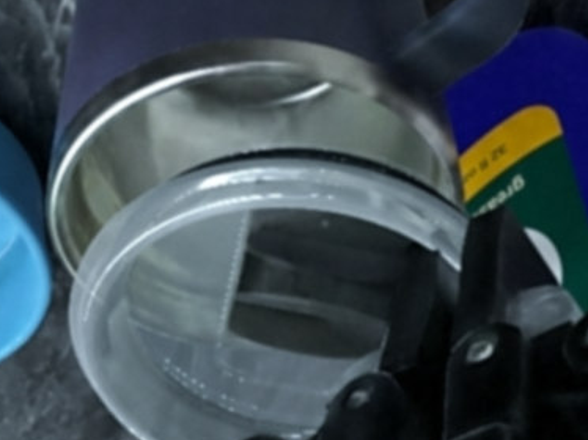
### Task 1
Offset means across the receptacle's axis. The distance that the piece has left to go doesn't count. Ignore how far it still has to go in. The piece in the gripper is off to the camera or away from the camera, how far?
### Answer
To the camera, 2 mm.

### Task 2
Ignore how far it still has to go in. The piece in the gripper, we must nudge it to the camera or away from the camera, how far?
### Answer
Away from the camera, 2 mm.

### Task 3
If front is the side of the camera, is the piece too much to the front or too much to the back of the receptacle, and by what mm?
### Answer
Too much to the front, 2 mm.

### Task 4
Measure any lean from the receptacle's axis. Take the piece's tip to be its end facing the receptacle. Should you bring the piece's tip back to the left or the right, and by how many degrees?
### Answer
The left, 8.2°

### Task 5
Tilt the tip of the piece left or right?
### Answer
Left

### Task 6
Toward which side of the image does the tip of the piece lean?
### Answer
Right

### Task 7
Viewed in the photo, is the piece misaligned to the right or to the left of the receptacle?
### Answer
Right

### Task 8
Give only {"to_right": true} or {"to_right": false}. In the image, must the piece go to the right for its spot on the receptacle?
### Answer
{"to_right": false}

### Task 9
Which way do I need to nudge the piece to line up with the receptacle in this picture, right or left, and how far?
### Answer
Left, 9 mm

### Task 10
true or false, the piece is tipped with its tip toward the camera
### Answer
false

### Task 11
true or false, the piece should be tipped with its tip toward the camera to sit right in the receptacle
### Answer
true
